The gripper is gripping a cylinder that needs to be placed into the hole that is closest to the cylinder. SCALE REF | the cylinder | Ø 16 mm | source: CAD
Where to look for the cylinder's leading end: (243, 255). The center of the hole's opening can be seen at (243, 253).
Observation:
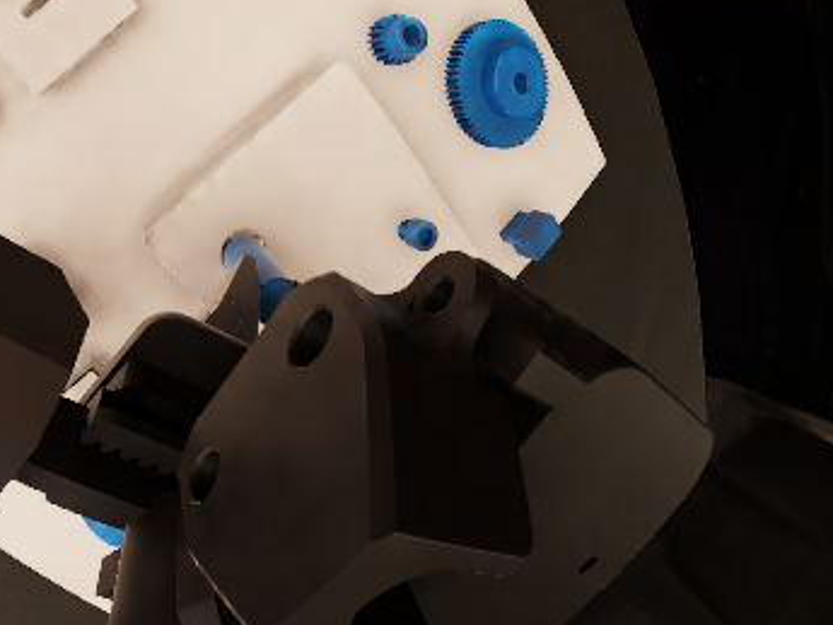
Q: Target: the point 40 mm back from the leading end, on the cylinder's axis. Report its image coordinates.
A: (269, 293)
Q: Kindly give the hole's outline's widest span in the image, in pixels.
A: 45 px
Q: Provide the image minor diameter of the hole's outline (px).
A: 42 px
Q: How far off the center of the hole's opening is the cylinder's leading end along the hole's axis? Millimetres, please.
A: Hard to tell at this size: probably 0 to 12 mm. A closer look would help.
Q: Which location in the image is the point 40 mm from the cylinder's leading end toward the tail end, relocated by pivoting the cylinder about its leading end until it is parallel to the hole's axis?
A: (275, 285)
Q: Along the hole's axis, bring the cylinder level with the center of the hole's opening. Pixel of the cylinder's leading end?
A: (242, 254)
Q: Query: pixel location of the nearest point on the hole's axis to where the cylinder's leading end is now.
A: (244, 254)
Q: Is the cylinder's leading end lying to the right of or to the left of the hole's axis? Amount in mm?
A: left, 0.2 mm
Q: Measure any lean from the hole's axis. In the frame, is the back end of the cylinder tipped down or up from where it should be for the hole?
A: down
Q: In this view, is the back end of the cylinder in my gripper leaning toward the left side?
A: Yes
